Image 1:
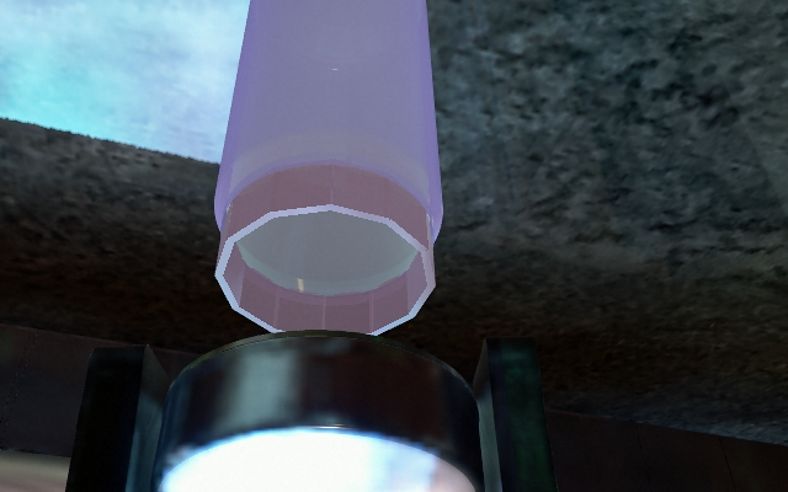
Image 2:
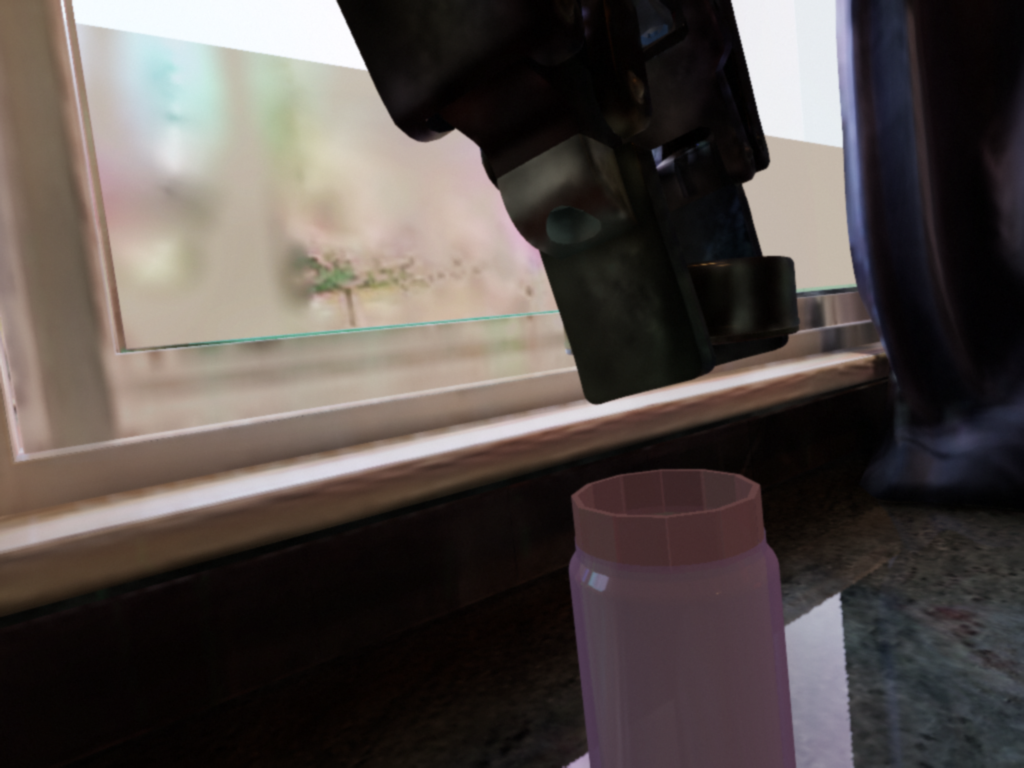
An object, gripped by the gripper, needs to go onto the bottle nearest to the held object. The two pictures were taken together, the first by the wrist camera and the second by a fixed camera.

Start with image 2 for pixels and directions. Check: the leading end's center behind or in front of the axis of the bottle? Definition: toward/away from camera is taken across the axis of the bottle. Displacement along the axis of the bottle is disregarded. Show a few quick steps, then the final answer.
Image 2: leading end at [677, 343], bottle at [662, 490]
Image 1: leading end at [323, 416], bottle at [326, 280]
Let g be the gap along the axis, d the offset away from image 2's camera, and s the offset to the right in image 2
s ≈ 5.8 mm
In image 2 it looks 28.6 mm out along the axis: 0.97 g + 0.25 d - 0.01 s = 28.6
In image 1 it looks 0.5 mm across the axis (right is positive): -0.88 d - 0.47 s = 0.5
Solving: g = 30.5 mm, d = -3.7 mm
Answer: In front
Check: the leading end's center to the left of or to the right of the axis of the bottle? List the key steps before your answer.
Leading end at [677, 343], bottle at [662, 490]
Gap along the axis ≈ 30.6 mm
Pushed straight on, it lands at [691, 493]
Its miss has a component of 29.0 px to the right
Scale that way ≈ 4.98 px/mm
Offset = 29.0 / 4.98 = 5.8 mm
Answer: Right
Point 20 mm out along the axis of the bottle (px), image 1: [322, 378]
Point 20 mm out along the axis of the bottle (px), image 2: [653, 396]
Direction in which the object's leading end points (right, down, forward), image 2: [0.11, 0.99, 0.08]
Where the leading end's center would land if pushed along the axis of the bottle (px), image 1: [330, 256]
